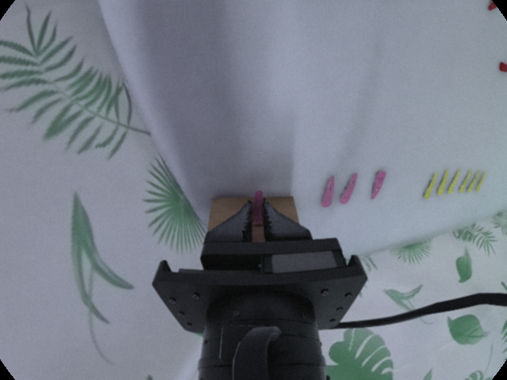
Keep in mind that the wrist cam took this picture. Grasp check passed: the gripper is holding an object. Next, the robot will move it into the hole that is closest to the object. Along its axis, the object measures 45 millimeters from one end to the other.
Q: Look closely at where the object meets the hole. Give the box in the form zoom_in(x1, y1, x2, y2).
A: zoom_in(220, 160, 320, 260)
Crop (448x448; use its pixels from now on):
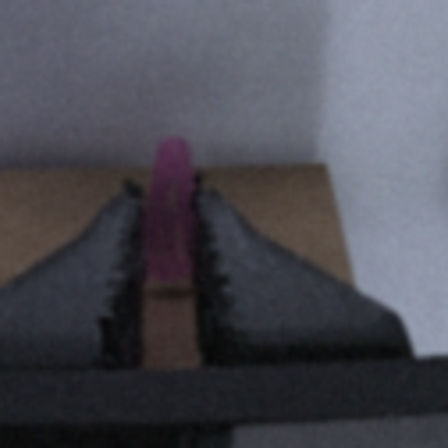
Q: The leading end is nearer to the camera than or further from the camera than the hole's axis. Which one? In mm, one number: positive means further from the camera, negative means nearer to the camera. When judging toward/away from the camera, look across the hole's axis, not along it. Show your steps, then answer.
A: Leading end at [167, 280], hole at [166, 294]
Gap along the axis ≈ 7.1 mm
Pushed straight in, it lands at [167, 302]
Its miss has a component of 7.8 px nearer to the camera
Scale that way ≈ 3.56 px/mm
Offset = 7.8 / 3.56 = 2.2 mm
Answer: -2.2
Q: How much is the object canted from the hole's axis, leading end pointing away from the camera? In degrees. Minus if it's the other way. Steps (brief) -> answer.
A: Leading end at [167, 280]
30 mm back along its center line: [172, 196]
If it were straight, that would be at [168, 174]
The difference has a component of 20.0 px nearer to the camera
At about 3.71 px/mm, that's 20.0 / 3.71 = 5.4 mm
Its tail end leans asin(5.4 / 30) = 10° that way, so its leading end points further from the camera
Answer: 10
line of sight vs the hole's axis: 40°
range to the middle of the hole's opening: 20.4 cm
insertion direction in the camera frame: [0.01, 0.77, 0.64]
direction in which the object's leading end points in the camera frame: [-0.01, 0.64, 0.77]
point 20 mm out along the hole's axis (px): [167, 229]
